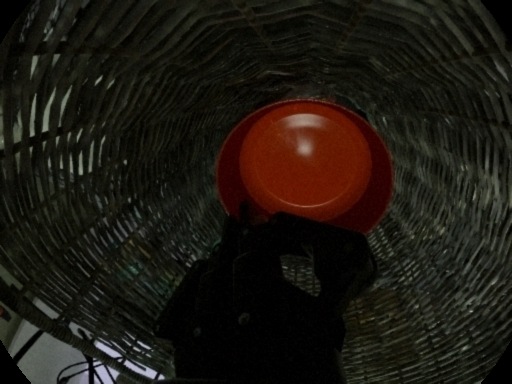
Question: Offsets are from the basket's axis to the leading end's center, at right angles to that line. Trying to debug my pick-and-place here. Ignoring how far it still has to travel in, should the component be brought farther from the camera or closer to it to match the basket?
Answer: Farther
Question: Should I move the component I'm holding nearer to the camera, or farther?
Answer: I should move it farther.
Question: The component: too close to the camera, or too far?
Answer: Too close
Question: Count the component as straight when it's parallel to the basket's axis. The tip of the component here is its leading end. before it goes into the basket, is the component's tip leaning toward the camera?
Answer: no
